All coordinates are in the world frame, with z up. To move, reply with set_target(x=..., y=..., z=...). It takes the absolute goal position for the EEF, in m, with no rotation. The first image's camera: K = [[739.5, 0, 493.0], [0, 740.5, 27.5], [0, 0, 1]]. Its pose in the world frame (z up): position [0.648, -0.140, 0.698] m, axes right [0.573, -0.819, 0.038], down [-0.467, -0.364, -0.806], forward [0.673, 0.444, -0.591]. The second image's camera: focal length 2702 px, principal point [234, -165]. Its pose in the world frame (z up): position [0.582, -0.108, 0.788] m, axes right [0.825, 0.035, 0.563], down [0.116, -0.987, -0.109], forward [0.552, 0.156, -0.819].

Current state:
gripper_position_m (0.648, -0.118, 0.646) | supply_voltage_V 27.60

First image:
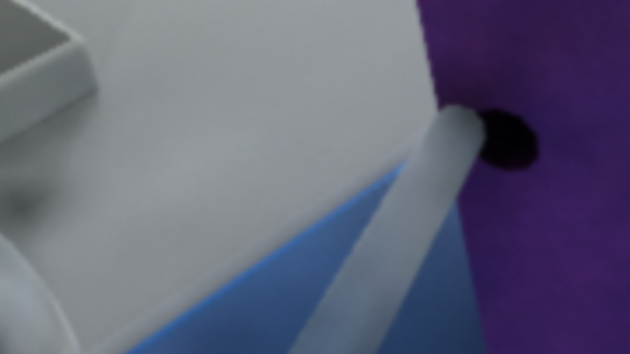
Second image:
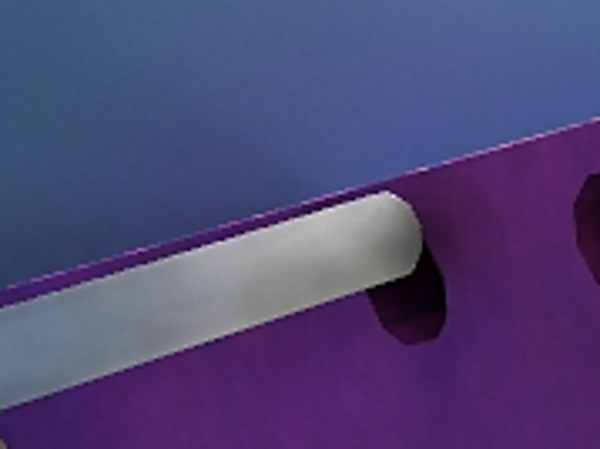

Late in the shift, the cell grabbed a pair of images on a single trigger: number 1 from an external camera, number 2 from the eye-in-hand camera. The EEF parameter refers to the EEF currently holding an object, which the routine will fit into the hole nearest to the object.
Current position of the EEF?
(0.648, -0.118, 0.646)
